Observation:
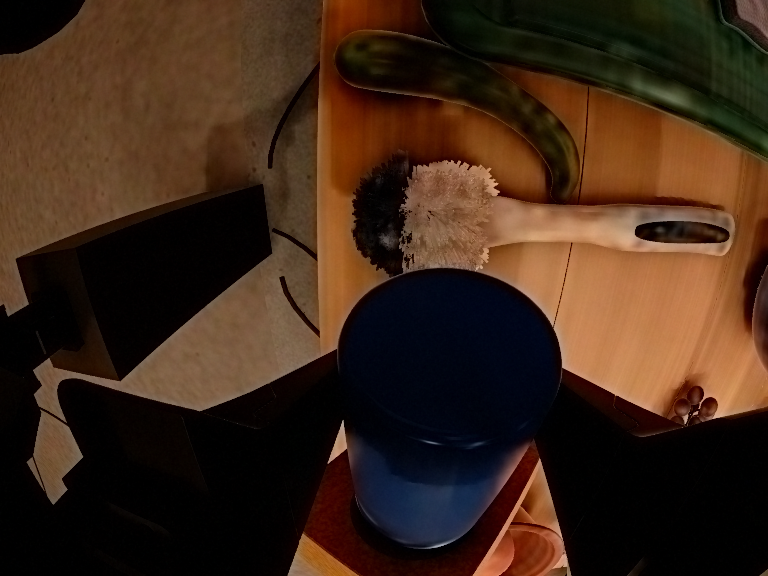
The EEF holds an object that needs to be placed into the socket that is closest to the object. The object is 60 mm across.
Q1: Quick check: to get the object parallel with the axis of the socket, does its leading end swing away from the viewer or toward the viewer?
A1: Toward
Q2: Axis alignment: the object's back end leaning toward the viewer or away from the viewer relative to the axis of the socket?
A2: Toward
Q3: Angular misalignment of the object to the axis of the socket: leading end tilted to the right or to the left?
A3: Left
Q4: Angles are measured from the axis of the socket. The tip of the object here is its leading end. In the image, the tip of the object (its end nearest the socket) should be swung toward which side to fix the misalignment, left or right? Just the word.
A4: right
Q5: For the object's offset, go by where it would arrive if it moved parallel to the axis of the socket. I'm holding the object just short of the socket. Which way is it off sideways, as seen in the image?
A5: Right.
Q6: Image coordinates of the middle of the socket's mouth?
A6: (414, 505)
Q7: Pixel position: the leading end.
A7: (421, 485)
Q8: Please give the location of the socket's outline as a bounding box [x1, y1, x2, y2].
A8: [350, 460, 477, 560]
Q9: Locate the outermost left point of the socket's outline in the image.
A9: (351, 499)
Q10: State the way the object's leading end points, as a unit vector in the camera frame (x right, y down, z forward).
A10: [0.02, 0.74, 0.67]
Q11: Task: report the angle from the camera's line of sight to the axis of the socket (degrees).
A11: 34 deg
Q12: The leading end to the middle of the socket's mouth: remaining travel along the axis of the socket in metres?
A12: 0.0168 m
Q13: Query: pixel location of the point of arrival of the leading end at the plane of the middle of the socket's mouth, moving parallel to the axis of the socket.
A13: (420, 505)
